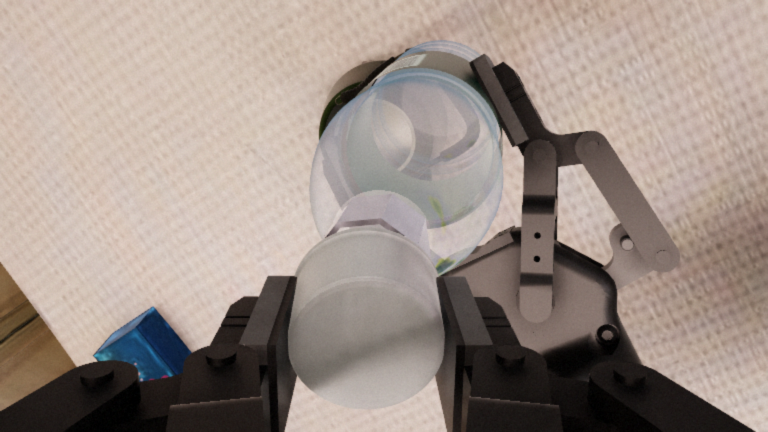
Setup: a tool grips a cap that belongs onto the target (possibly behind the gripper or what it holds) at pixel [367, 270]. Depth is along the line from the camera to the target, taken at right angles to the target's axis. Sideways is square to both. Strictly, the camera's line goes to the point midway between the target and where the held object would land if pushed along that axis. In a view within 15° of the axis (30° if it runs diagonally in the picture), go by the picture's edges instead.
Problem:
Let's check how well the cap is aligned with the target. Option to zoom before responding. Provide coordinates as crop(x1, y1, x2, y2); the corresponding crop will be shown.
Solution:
crop(240, 190, 460, 410)
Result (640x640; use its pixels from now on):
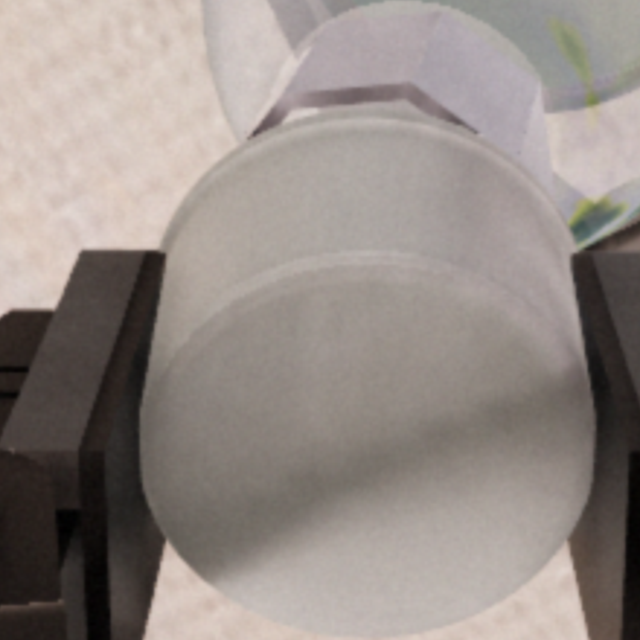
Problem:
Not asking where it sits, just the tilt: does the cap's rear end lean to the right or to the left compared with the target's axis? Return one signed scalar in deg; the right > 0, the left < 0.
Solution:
+11
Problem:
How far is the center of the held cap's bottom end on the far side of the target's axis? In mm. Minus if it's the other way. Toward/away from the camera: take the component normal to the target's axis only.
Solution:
+3.1
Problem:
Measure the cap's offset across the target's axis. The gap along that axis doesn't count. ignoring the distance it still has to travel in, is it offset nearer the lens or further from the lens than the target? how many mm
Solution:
further from the lens, 3.1 mm
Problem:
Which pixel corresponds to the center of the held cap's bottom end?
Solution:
[368, 301]
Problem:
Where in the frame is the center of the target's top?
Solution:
[371, 234]
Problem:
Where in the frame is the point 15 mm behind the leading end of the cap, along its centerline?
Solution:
[368, 409]
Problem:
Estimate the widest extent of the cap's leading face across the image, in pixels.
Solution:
432
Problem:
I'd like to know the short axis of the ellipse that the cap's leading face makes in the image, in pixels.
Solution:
372
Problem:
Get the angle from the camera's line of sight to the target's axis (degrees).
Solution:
28
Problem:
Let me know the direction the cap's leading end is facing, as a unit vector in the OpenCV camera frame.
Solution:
[-0.02, -0.41, 0.91]
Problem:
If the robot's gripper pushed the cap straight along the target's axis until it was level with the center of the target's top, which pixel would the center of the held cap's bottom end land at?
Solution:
[379, 274]
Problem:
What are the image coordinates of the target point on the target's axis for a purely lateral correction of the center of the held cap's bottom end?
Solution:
[360, 260]
